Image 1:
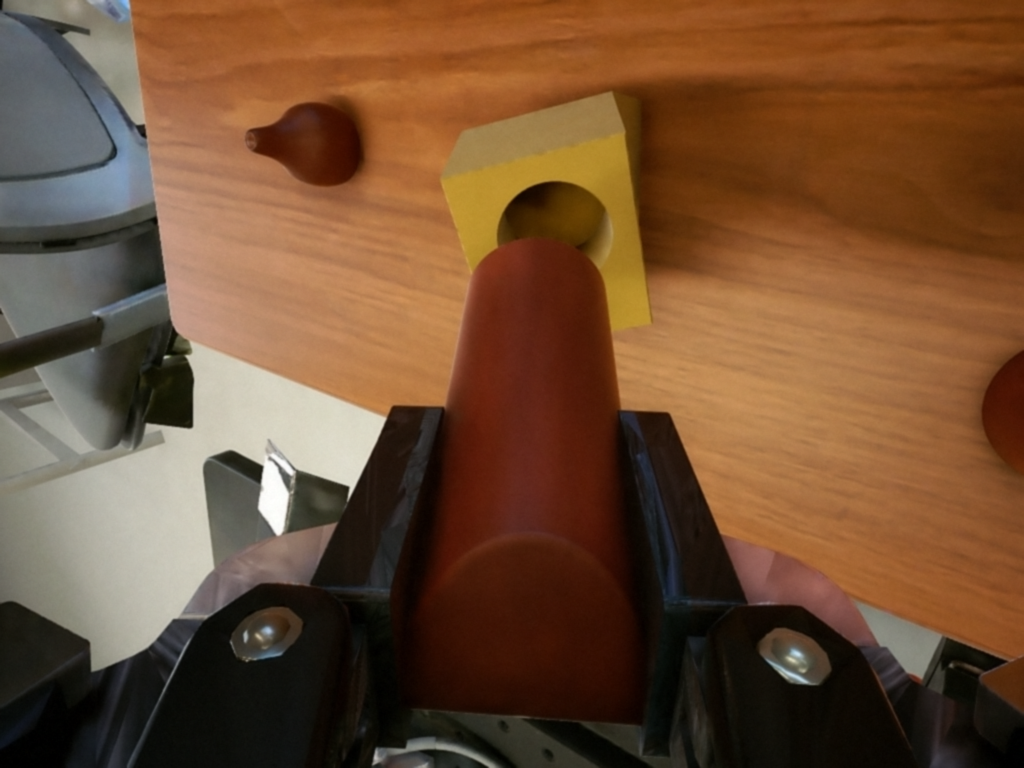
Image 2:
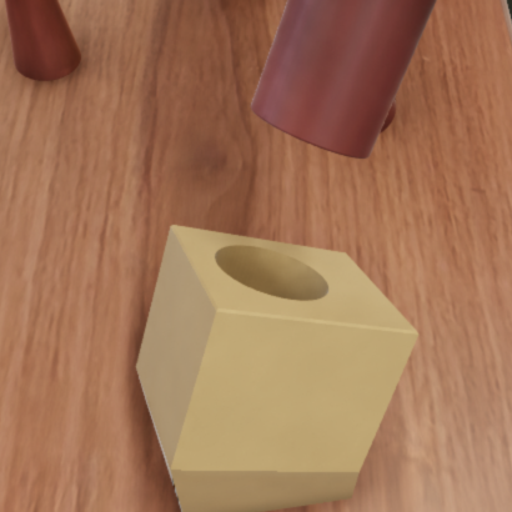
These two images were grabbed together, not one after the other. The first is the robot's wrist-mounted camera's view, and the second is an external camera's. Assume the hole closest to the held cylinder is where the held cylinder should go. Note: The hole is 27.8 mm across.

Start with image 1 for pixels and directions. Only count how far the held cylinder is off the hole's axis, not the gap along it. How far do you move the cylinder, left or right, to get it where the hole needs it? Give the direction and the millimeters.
4 mm right
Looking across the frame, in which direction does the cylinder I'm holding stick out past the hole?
To the left.
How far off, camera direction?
2 mm too close to the camera.
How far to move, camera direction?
2 mm away from the camera.
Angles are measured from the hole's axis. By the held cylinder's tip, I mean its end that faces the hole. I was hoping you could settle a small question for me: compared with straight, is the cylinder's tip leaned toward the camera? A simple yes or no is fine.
Yes
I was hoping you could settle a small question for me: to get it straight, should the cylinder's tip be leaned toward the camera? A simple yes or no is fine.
No
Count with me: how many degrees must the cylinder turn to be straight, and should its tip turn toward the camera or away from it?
4 degrees, away from the camera.
